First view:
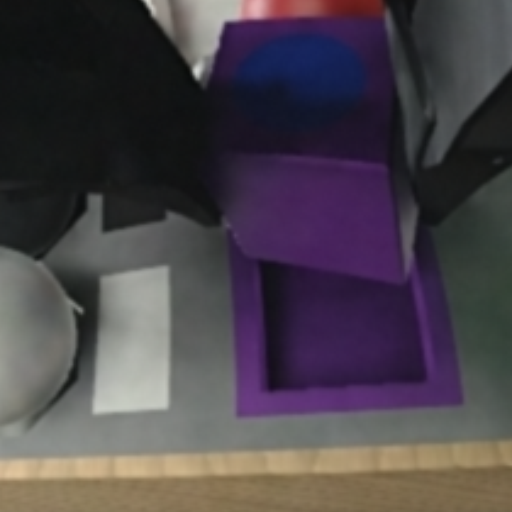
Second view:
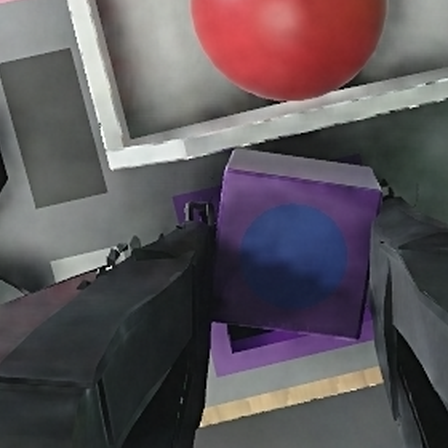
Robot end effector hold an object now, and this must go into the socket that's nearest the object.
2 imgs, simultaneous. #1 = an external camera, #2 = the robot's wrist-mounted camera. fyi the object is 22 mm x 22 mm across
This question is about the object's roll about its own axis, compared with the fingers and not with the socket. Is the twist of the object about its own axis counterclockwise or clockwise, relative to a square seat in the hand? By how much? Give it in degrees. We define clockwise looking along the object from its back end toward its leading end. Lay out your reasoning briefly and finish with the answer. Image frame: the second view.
Across its leading end, its midline runs from (224, 216) to (362, 235)
Square in the fingers, that would run from (223, 227) to (363, 224)
So it's rolled about 10° clockwise
Answer: Clockwise, 10 degrees
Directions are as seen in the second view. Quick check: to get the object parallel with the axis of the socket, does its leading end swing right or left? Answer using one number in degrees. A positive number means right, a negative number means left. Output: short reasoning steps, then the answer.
Leading end at (293, 225)
20 mm back along its center line: (293, 253)
If it were straight, that would be at (304, 248)
The difference has a component of 11.2 px left
At about 7.11 px/mm, that's 11.2 / 7.11 = 1.6 mm
Its back end leans asin(1.6 / 20) = 5° that way, so its leading end points right
Answer: -5
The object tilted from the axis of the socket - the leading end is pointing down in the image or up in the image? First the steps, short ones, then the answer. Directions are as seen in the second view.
Leading end at (293, 225)
20 mm back along its center line: (293, 253)
If it were straight, that would be at (304, 248)
The difference has a component of 5.5 px down in the image
At about 7.01 px/mm, that's 5.5 / 7.01 = 0.8 mm
Its back end leans asin(0.8 / 20) = 2° that way, so its leading end points up in the image
Answer: Up
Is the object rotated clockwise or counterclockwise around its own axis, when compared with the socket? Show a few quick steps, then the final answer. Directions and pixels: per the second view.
Across its leading end, its midline runs from (224, 216) to (362, 235)
Matched to the socket, that would run from (225, 239) to (362, 212)
So it's rolled about 20° clockwise
Answer: Clockwise
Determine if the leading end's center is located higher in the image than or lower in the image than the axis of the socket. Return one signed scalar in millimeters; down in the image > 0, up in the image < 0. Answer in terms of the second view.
-8.9
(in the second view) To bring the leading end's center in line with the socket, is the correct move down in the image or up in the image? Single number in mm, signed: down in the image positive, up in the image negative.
8.9
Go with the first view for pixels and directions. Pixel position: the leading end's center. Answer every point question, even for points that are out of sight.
(338, 199)
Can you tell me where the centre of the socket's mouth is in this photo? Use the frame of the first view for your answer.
(339, 302)
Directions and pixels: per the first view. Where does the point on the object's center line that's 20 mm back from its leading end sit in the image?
(302, 92)
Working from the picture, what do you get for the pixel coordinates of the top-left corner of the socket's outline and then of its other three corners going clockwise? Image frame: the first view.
(249, 238), (407, 221), (436, 382), (256, 391)
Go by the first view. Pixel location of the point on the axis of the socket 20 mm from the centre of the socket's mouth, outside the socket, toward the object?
(327, 217)
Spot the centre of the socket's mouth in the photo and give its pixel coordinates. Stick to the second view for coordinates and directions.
(287, 267)
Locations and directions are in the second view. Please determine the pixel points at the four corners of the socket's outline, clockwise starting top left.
(197, 211), (346, 179), (374, 321), (229, 353)
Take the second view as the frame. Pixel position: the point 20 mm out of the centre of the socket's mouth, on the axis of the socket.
(296, 292)
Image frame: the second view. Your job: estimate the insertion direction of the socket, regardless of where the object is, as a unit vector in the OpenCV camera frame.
[-0.10, -0.18, 0.98]
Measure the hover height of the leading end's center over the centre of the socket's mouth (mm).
11.7 mm
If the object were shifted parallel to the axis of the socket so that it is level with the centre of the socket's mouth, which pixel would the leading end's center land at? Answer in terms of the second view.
(288, 214)
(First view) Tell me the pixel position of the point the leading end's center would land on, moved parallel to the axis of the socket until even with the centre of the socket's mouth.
(344, 249)
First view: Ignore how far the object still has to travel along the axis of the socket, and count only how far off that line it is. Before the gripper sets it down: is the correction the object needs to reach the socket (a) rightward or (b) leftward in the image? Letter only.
b
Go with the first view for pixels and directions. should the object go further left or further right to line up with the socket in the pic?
further left
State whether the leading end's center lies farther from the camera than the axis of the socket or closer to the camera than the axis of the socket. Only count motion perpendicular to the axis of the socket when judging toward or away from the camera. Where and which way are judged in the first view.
Farther
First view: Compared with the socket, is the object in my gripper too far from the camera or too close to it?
It's too far from the camera.
